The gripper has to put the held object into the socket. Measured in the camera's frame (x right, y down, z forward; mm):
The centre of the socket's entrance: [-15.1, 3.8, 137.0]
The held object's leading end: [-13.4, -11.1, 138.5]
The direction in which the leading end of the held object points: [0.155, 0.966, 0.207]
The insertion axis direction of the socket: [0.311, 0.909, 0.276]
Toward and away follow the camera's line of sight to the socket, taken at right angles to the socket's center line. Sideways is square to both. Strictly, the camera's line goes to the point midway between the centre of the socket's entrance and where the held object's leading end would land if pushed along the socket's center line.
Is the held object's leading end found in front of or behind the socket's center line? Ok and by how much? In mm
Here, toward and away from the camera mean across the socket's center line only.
4.5 mm behind
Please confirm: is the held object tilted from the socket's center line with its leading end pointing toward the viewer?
Yes
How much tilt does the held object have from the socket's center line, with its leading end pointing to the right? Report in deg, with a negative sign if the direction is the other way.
-10
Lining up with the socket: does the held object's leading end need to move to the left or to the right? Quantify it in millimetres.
6.8 mm left
